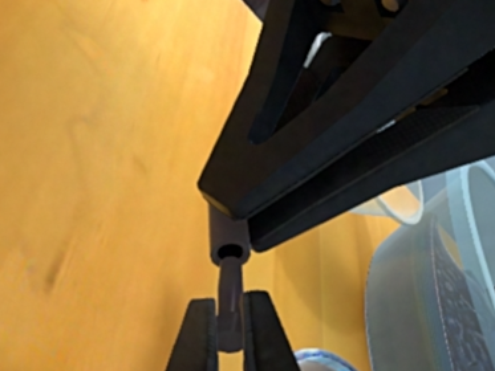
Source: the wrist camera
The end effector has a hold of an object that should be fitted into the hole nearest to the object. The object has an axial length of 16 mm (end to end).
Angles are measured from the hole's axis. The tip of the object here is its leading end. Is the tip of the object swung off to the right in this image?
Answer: Yes.

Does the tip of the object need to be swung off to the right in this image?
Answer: No.

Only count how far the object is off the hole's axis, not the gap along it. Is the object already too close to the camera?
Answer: No

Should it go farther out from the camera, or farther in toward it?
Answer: Farther in toward the camera, 2 mm.
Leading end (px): (231, 264)
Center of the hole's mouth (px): (230, 254)
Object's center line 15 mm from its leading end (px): (229, 336)
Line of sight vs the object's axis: 51°
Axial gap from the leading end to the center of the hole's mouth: 1 mm
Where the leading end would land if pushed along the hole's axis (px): (230, 260)
